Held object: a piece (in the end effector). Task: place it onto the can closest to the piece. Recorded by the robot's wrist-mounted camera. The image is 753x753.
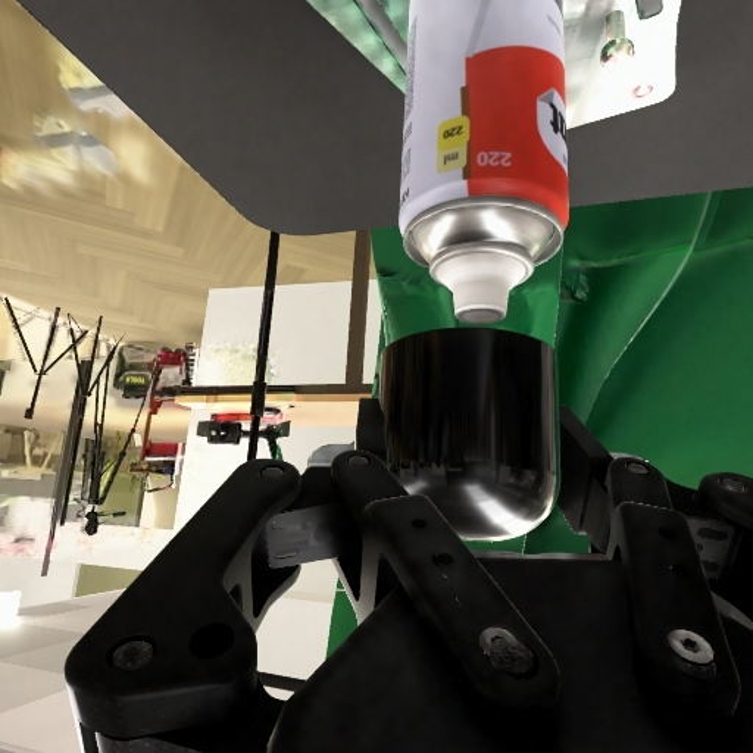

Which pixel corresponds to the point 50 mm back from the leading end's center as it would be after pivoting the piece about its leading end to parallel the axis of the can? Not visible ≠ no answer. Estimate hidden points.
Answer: (464, 528)
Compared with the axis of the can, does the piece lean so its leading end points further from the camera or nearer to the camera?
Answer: Further
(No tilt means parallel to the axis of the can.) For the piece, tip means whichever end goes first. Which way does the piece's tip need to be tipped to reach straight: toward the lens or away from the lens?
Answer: Toward the lens, by 5°.
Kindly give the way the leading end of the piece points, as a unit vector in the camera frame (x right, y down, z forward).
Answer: [0.06, -0.95, 0.31]
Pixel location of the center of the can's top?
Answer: (480, 316)
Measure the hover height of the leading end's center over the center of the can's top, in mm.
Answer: 13 mm
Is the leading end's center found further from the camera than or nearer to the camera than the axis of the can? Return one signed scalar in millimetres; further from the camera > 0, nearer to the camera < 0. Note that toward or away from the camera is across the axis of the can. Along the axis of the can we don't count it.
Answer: 3
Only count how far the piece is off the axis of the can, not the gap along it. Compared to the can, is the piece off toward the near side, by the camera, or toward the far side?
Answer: Toward the far side, 3 mm.
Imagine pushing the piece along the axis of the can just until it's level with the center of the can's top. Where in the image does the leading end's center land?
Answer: (467, 320)
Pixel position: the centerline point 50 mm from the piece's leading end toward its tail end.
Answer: (465, 528)
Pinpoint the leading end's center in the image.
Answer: (466, 361)
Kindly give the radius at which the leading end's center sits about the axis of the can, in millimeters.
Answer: 5 mm
